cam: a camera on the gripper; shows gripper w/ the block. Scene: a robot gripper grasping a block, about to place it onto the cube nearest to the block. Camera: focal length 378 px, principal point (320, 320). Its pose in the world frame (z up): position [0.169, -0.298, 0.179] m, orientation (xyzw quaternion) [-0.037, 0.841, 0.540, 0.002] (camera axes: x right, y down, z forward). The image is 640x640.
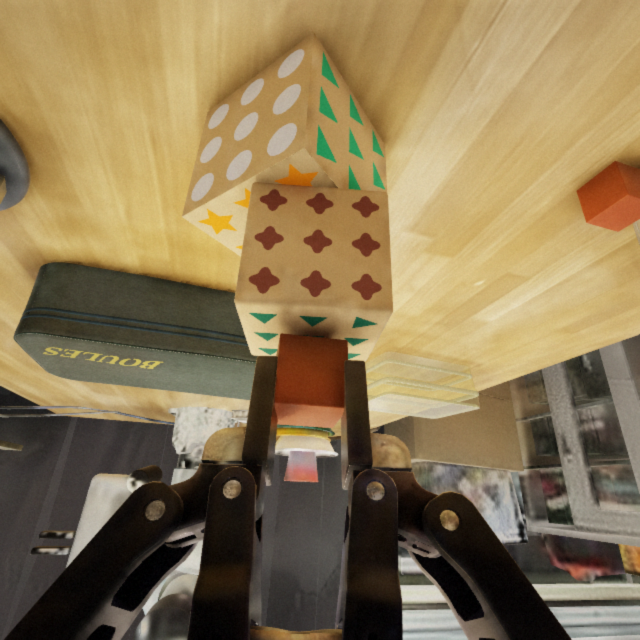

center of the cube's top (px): (311, 338)
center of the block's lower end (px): (309, 351)
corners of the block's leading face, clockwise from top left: (280, 332), (348, 339), (333, 367), (274, 362)
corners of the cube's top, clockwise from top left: (233, 303), (393, 313), (366, 363), (250, 356)
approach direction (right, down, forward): [0.04, -0.91, 0.42]
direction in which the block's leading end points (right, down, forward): [0.02, -0.86, 0.51]
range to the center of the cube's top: 15.0 cm
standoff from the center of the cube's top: 6 mm
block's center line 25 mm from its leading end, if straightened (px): (305, 417)
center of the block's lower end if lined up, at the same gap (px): (310, 352)
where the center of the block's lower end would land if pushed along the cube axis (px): (310, 337)
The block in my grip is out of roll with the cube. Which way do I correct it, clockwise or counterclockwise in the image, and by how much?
Counterclockwise, by 7°.
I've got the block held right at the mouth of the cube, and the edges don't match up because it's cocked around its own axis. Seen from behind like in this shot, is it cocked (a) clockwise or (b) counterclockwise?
a
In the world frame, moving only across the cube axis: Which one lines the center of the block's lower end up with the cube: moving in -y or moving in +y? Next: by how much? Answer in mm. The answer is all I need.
+y, 1 mm
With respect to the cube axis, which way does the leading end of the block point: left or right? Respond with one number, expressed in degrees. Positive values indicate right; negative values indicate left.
-1
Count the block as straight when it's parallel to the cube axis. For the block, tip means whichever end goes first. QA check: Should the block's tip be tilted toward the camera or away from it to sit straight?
The tip should be tilted 6° toward the camera.
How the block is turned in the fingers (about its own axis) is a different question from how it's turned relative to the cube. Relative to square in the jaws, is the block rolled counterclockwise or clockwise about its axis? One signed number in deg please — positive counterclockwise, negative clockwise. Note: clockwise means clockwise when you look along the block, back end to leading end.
-8
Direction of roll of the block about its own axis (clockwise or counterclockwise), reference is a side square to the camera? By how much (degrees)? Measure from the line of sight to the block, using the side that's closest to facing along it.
clockwise, 8°
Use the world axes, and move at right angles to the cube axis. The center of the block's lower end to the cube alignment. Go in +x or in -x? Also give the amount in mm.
0 mm
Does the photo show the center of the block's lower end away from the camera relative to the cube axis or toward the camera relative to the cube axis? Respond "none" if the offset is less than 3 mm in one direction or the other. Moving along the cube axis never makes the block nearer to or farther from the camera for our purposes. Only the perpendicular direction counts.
none
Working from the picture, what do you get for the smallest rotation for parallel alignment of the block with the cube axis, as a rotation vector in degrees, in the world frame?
[-6, 1, 0]
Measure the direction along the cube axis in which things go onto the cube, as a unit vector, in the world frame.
[0.00, 0.00, -1.00]
